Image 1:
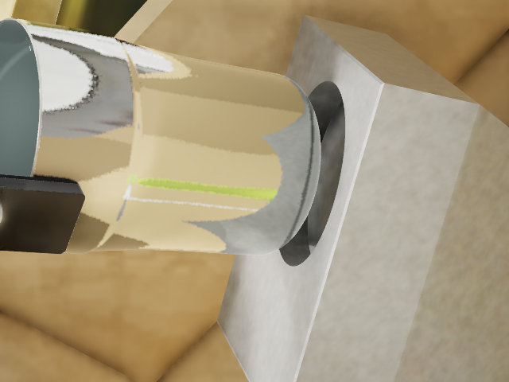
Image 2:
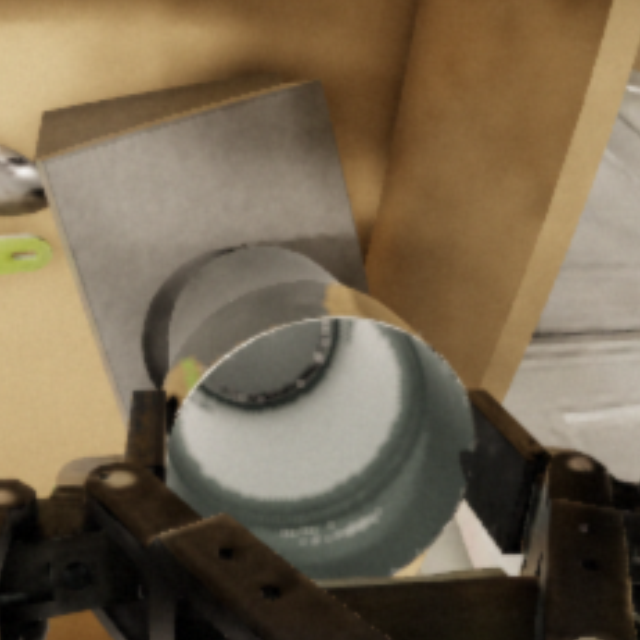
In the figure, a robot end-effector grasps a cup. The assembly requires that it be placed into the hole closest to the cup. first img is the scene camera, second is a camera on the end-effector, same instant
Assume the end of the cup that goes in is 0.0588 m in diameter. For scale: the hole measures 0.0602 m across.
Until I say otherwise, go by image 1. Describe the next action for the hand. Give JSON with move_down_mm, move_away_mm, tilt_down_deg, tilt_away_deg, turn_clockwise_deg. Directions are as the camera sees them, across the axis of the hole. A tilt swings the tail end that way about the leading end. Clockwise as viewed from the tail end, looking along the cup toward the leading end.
{"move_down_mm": 0.4, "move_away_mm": -8.0, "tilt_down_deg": -4, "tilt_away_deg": 12, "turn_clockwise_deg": 0}
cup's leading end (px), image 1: (282, 166)
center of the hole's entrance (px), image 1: (309, 173)
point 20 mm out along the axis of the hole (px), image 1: (250, 161)
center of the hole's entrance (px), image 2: (229, 336)
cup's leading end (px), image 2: (257, 329)
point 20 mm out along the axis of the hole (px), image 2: (251, 353)
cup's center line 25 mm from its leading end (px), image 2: (269, 355)
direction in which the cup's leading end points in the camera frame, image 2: [-0.08, -0.30, 0.95]
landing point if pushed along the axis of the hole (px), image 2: (250, 324)
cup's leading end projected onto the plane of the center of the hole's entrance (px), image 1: (301, 170)

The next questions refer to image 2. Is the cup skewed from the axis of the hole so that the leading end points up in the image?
yes

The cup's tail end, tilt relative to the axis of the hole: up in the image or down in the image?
down
